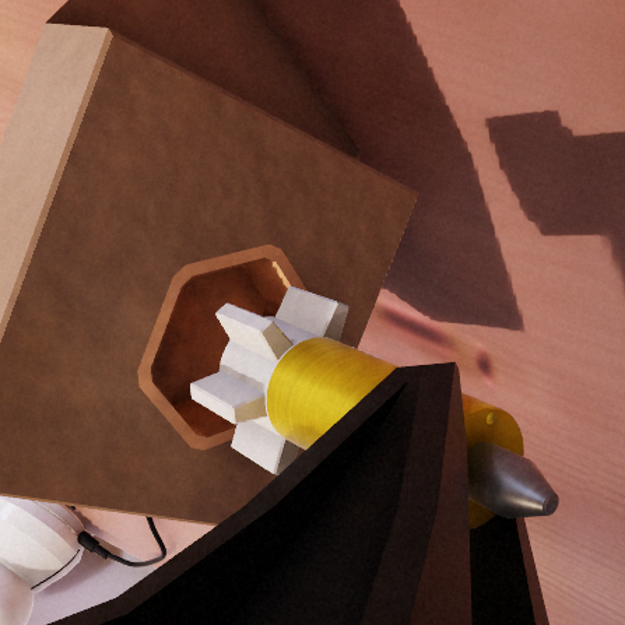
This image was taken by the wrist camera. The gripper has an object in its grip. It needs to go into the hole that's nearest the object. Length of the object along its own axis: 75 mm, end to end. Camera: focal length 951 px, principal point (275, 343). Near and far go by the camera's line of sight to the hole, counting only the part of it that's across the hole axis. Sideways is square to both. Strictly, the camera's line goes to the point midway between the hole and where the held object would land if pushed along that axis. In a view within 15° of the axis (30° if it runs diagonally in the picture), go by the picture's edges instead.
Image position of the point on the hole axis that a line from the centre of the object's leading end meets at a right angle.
(265, 364)
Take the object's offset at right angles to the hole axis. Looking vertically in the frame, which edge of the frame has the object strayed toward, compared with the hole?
The bottom edge
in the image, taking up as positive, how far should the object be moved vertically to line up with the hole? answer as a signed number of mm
+0.7 mm
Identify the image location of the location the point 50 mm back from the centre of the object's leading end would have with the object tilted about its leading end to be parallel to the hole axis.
(441, 462)
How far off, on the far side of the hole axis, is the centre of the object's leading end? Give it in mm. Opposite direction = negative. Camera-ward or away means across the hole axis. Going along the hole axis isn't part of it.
-0.1
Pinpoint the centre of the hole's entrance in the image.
(235, 348)
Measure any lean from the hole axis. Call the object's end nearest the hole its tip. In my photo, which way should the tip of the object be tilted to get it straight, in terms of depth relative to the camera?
Toward the camera
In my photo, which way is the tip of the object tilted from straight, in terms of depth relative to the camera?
Away from the camera
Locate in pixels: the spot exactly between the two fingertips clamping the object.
(464, 408)
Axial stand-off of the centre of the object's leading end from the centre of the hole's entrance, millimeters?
10.7 mm
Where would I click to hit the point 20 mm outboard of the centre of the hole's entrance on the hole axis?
(293, 378)
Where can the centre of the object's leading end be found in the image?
(263, 367)
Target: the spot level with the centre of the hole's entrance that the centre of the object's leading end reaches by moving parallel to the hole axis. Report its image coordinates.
(233, 351)
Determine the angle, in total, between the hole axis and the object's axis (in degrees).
5 deg
